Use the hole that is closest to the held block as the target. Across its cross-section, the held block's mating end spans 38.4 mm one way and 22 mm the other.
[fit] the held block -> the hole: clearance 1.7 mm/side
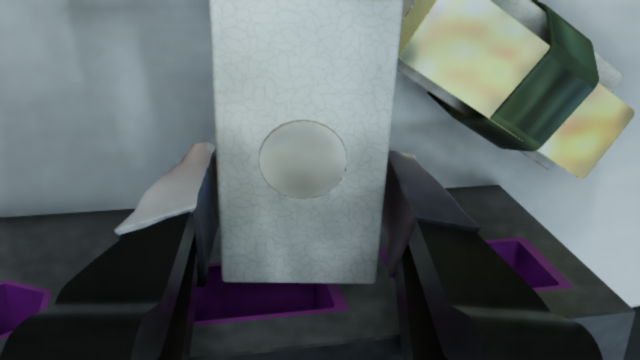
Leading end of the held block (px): (299, 258)
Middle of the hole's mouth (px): (248, 287)
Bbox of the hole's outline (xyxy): [168, 257, 335, 324]
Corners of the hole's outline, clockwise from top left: (168, 269), (315, 257), (335, 307), (169, 324)
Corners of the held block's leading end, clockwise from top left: (229, 233), (368, 235), (376, 285), (221, 284)
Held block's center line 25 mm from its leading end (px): (301, 175)
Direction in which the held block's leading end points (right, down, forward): [-0.04, 0.86, 0.50]
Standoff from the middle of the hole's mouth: 9 mm
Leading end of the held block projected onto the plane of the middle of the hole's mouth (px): (298, 288)
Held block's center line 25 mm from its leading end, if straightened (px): (300, 170)
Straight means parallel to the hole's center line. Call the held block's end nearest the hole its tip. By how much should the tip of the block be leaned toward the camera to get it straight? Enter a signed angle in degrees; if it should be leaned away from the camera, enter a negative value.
6°
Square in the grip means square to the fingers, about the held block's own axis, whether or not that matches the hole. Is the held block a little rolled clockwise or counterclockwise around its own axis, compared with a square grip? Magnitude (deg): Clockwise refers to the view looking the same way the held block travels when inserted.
1 deg clockwise
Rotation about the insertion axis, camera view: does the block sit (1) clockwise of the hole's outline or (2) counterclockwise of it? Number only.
1
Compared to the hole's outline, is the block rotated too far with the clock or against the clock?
with
